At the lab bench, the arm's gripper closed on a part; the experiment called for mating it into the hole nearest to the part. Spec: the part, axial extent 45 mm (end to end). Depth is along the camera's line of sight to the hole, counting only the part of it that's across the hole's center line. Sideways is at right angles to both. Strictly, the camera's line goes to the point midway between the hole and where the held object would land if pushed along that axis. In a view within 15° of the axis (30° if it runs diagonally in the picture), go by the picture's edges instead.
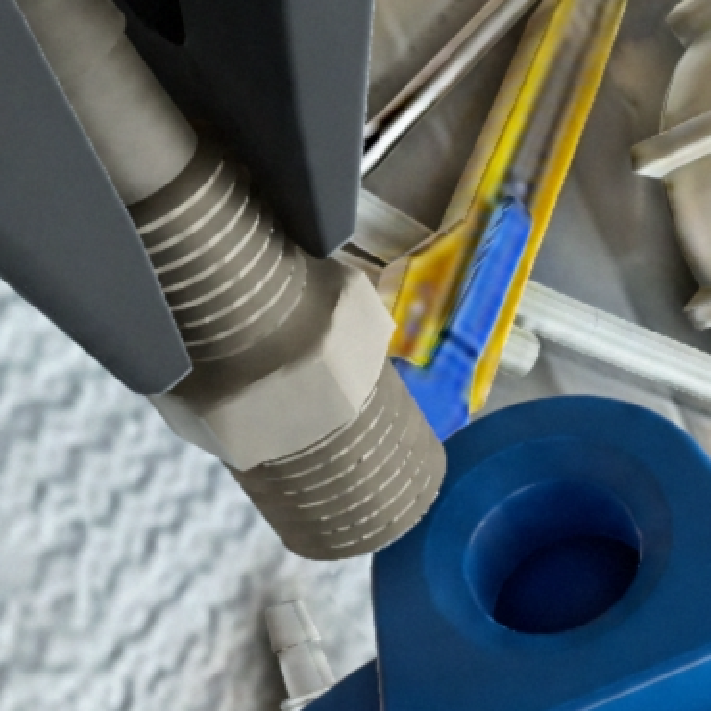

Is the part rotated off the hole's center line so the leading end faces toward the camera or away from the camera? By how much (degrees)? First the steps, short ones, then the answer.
If it were straight, the part would be seen about 39° from end-on
It's seen about 53° from end-on
Its back end leans 53 - 39 = 14° away from the camera, so its leading end points toward the camera
So: Toward, 14°
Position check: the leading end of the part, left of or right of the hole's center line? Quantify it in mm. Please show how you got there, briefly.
Leading end at (364, 496), hole at (546, 541)
Gap along the axis ≈ 8.1 mm
Pushed straight in, it lands at (400, 555)
Its miss has a component of 135.7 px left
Scale that way ≈ 13.28 px/mm
Offset = 135.7 / 13.28 = 10.2 mm
So: Left, 10.2 mm
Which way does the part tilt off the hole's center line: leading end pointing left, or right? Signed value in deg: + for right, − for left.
4
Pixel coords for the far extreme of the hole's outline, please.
(501, 461)
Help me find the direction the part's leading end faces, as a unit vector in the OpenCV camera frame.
[0.32, 0.60, 0.73]
